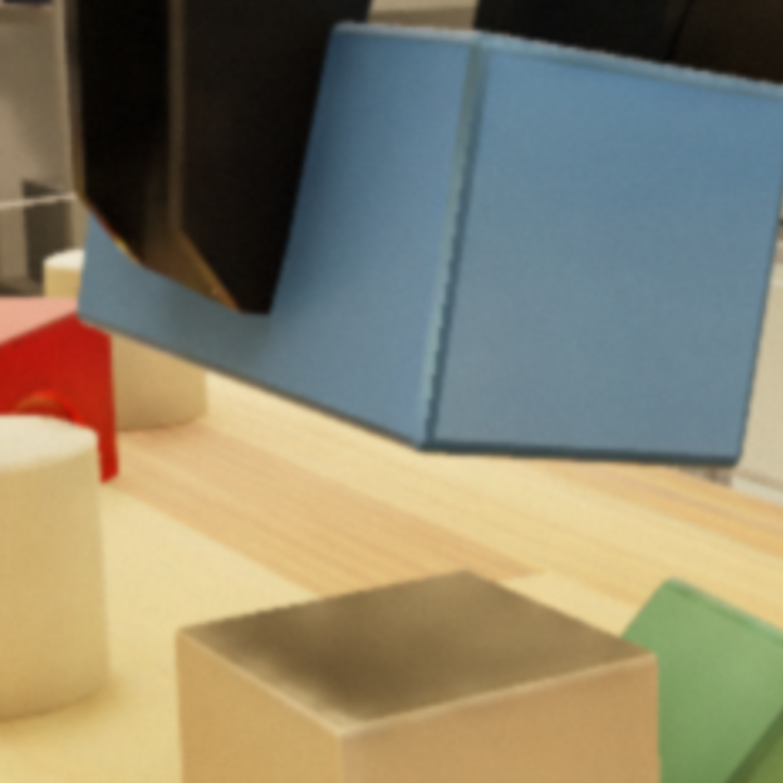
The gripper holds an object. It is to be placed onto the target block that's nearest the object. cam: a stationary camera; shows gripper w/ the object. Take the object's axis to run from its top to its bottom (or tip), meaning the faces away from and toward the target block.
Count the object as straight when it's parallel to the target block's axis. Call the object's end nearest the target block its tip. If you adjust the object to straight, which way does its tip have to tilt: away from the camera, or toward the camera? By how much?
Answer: Away from the camera, 5 degrees

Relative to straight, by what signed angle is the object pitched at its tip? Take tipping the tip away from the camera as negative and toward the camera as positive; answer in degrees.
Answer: +5°

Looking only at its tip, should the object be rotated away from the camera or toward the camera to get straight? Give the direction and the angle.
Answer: Away from the camera, 5°

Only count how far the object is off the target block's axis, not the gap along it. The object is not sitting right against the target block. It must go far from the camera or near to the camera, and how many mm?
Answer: Near to the camera, by 4 mm.

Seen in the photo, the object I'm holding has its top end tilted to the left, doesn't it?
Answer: No

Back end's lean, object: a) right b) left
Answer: a

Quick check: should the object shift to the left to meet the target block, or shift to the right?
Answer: It should shift to the right.

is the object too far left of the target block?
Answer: yes
